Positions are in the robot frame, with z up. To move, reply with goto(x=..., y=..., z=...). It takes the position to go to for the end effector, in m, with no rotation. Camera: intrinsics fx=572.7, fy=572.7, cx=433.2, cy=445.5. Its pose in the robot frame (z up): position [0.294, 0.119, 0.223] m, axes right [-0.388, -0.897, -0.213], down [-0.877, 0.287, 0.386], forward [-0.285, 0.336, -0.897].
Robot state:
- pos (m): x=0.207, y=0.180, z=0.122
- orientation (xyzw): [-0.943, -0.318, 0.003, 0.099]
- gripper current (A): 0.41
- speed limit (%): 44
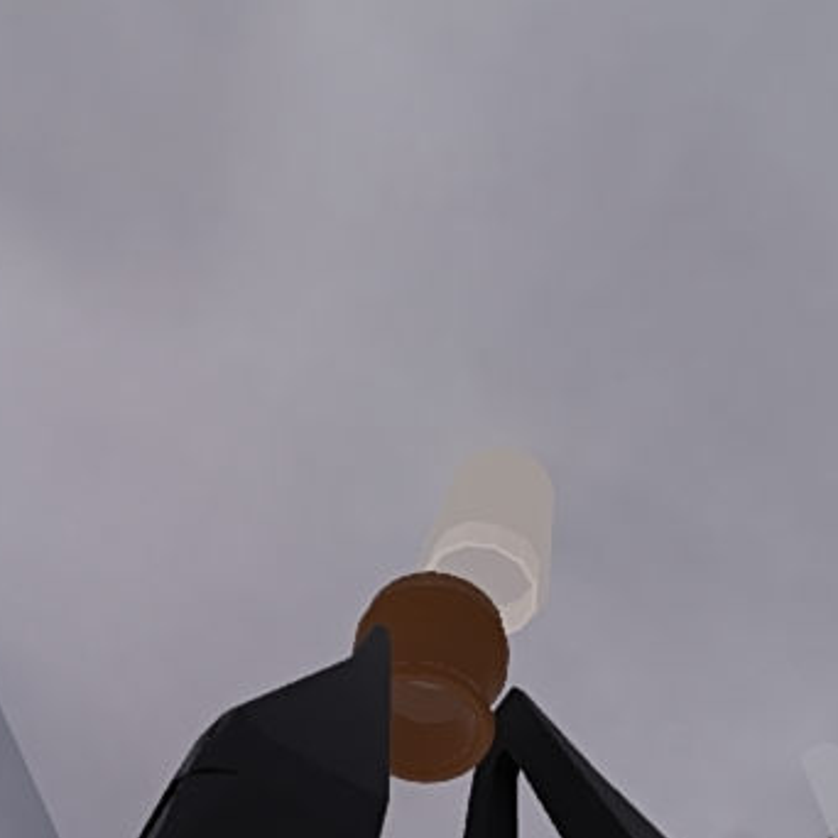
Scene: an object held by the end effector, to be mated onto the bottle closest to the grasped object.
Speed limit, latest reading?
44%
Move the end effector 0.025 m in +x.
goto(x=0.232, y=0.180, z=0.122)
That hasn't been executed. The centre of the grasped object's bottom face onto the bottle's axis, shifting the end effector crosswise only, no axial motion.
goto(x=0.205, y=0.170, z=0.122)
